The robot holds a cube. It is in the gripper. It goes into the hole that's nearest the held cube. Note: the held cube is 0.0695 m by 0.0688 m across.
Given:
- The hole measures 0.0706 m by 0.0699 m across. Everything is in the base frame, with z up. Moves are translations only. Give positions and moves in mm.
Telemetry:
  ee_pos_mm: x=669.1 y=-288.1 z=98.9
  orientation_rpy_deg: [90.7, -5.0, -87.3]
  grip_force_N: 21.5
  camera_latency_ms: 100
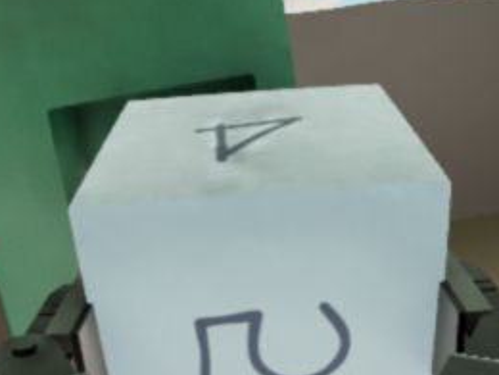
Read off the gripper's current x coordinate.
669.1 mm
